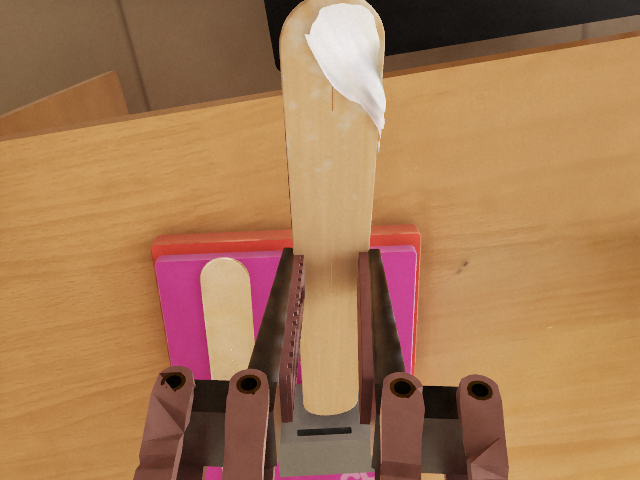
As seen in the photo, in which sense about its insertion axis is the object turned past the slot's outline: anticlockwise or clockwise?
anticlockwise
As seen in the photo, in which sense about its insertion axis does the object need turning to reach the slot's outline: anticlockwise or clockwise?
clockwise
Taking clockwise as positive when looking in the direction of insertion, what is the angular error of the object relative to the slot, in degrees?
-2°
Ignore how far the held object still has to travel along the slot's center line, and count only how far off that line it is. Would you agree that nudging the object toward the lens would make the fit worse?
No
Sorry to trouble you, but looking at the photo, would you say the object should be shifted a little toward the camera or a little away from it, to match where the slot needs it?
toward
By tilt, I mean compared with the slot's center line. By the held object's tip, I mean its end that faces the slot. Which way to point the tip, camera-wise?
Toward the camera.
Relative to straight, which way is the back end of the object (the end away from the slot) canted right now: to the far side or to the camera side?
Camera side
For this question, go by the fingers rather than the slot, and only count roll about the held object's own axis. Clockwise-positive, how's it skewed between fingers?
-8°
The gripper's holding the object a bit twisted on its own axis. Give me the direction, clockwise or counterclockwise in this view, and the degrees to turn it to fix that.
Clockwise, 8°
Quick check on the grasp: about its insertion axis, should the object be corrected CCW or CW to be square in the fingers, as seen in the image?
CW
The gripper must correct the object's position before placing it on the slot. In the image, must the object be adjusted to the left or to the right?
To the left
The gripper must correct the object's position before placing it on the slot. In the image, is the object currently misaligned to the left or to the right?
To the right
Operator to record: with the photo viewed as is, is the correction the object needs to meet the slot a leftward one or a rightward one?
Leftward
